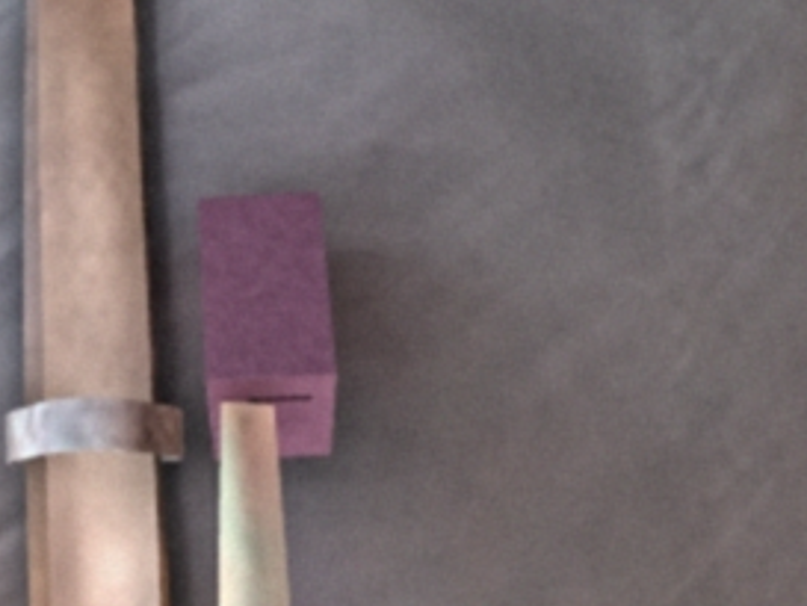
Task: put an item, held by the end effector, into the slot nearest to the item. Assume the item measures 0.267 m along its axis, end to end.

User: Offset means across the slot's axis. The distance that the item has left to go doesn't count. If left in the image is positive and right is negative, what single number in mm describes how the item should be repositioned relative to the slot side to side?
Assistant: -7.3 mm
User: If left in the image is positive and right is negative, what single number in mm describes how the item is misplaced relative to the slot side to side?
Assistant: +7.3 mm
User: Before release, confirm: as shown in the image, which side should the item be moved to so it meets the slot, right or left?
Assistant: Right
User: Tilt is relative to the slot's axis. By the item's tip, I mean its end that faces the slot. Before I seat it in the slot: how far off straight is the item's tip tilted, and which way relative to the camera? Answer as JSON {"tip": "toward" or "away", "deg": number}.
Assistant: {"tip": "away", "deg": 9}
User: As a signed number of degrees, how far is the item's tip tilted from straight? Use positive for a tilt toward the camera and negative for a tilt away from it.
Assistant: -9°
